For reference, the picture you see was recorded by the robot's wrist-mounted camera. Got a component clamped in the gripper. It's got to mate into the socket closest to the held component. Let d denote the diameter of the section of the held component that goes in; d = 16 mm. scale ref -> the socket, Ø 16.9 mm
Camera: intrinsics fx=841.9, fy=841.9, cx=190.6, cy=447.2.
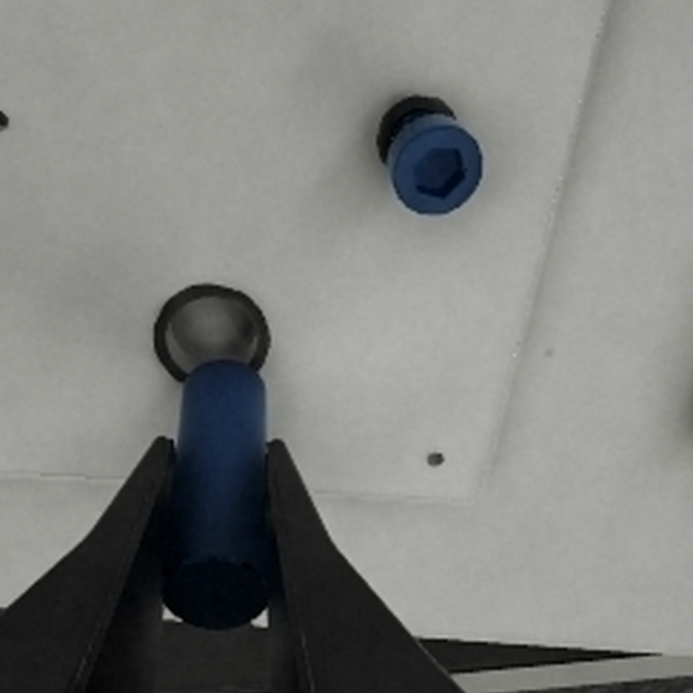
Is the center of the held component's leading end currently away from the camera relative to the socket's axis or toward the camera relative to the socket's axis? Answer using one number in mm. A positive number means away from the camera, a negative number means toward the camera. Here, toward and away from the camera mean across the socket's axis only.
8.9
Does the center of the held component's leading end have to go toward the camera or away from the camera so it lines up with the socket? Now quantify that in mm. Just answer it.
8.9 mm toward
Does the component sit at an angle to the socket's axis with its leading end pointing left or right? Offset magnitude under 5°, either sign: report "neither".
neither
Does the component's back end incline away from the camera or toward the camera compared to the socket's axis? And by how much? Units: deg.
6° away
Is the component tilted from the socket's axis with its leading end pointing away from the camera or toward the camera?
Toward
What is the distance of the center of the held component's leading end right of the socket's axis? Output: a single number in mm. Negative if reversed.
3.4
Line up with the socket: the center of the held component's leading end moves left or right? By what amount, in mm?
3.4 mm left
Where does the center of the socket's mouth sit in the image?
[211, 340]
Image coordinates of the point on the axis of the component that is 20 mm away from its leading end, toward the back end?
[220, 461]
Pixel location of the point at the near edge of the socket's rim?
[215, 297]
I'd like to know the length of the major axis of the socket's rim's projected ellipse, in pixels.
92
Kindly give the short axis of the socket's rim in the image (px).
83
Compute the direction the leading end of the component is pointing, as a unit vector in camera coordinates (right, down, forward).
[0.07, -0.63, 0.77]
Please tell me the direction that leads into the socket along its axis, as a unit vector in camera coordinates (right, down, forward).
[0.07, -0.54, 0.84]
